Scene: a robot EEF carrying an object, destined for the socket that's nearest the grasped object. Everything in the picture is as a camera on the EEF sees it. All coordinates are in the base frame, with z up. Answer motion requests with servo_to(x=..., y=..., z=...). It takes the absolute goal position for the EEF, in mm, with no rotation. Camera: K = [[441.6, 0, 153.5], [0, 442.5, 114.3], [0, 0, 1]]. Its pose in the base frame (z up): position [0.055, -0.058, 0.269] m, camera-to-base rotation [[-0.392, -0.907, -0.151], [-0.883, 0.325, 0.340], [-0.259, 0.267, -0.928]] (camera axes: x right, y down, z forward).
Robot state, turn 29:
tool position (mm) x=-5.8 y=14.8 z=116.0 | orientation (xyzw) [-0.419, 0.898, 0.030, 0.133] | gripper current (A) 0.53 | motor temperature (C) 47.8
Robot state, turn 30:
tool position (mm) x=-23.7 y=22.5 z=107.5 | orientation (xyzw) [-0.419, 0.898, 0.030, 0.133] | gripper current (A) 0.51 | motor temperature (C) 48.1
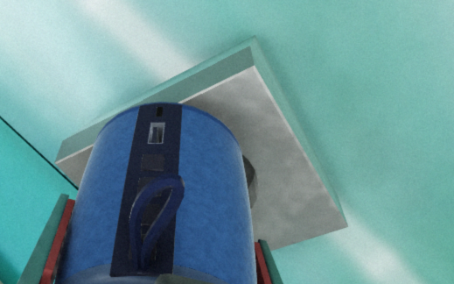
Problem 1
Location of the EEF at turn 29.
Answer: x=-5.8 y=14.8 z=116.0
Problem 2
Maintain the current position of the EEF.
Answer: servo_to(x=-23.7, y=22.5, z=107.5)
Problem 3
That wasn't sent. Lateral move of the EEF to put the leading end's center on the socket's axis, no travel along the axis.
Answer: servo_to(x=-52.1, y=25.0, z=95.9)
